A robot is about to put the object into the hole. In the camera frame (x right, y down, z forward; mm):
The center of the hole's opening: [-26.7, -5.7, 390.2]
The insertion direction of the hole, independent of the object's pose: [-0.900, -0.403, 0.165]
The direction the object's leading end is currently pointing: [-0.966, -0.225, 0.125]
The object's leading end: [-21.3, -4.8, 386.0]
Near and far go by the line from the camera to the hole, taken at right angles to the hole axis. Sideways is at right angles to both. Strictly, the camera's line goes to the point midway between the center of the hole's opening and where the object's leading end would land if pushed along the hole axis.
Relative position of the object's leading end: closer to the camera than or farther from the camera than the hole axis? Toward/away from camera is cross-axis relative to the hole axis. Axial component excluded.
Closer
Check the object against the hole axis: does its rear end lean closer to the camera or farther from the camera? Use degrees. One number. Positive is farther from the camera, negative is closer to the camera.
2
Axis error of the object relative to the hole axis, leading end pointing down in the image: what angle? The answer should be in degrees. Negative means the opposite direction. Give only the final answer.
11
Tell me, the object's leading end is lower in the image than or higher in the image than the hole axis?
Higher
